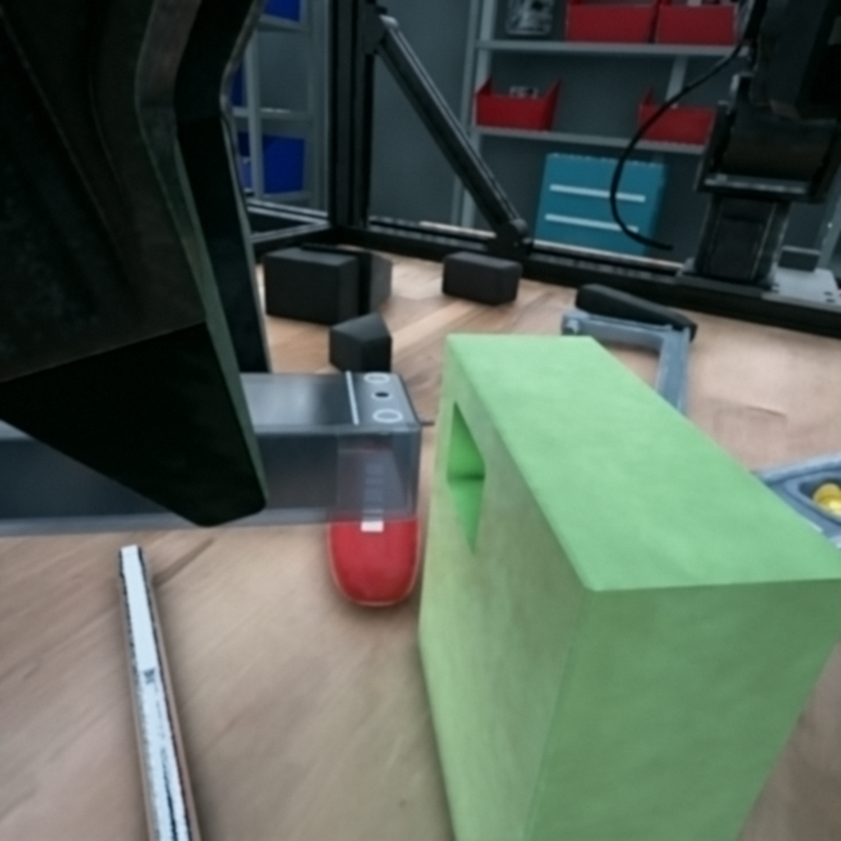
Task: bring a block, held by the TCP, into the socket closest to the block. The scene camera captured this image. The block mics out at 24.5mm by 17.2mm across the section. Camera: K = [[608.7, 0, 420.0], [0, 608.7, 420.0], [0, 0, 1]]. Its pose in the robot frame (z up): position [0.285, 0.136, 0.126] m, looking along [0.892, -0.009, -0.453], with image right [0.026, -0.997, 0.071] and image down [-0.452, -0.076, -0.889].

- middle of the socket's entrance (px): x=463, y=473
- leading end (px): x=409, y=441
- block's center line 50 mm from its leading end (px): x=96, y=447
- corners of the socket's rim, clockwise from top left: x=454, y=397, x=486, y=466, x=473, y=560, x=445, y=478
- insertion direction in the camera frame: [0.99, 0.00, 0.16]
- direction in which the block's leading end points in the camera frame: [0.99, -0.01, 0.17]
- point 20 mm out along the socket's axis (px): x=352, y=475
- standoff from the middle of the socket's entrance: 11 mm
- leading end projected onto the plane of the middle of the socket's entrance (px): x=469, y=441
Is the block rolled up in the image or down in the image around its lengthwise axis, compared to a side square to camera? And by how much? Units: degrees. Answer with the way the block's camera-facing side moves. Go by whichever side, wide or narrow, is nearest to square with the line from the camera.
down, 26°
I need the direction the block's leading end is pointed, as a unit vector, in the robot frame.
[0.18, -0.98, 0.01]
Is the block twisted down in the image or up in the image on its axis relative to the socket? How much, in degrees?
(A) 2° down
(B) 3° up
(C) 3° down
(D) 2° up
B
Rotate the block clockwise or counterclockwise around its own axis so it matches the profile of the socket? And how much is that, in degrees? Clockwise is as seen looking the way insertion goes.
clockwise, 3°
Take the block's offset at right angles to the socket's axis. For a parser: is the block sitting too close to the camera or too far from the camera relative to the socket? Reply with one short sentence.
It is too close to the camera.
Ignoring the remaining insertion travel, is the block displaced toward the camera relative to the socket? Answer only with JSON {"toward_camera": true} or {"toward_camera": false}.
{"toward_camera": true}
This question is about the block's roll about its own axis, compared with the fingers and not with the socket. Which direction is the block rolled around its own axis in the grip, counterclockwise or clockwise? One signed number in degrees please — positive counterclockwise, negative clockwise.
6
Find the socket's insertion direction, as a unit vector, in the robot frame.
[0.17, -0.98, 0.00]
